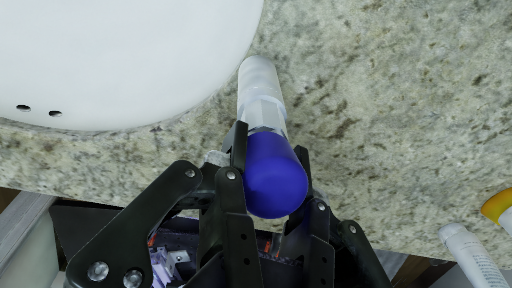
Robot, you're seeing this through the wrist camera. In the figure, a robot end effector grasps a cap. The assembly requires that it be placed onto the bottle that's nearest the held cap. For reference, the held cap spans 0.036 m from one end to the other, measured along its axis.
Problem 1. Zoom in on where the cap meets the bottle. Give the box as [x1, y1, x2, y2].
[220, 110, 350, 240]
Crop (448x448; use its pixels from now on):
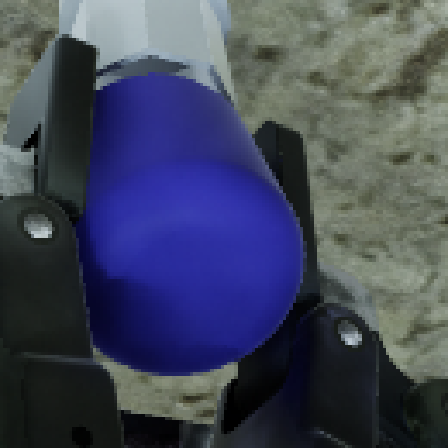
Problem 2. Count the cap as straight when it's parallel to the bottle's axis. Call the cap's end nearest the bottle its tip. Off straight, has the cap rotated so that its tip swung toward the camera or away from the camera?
Away from the camera
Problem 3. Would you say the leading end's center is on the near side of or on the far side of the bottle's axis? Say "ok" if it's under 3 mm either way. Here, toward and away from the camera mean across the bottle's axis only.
ok
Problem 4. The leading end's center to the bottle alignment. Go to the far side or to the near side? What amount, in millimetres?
Near side, 1.7 mm
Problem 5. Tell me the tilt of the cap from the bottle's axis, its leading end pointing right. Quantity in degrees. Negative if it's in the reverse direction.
-8
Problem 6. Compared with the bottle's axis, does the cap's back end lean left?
No
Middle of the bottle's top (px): (154, 119)
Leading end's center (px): (149, 171)
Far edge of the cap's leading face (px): (158, 259)
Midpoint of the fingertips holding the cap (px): (159, 115)
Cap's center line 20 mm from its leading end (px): (171, 233)
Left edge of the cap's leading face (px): (43, 187)
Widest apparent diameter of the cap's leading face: 212 px
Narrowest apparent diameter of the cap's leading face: 184 px
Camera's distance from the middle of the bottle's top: 18.1 cm
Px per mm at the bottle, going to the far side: 4.5
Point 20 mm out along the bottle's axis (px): (160, 191)
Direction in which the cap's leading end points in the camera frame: [-0.15, -0.42, 0.89]
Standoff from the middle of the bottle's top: 12.6 mm
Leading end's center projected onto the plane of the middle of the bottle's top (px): (145, 128)
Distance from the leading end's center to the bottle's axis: 2.4 mm
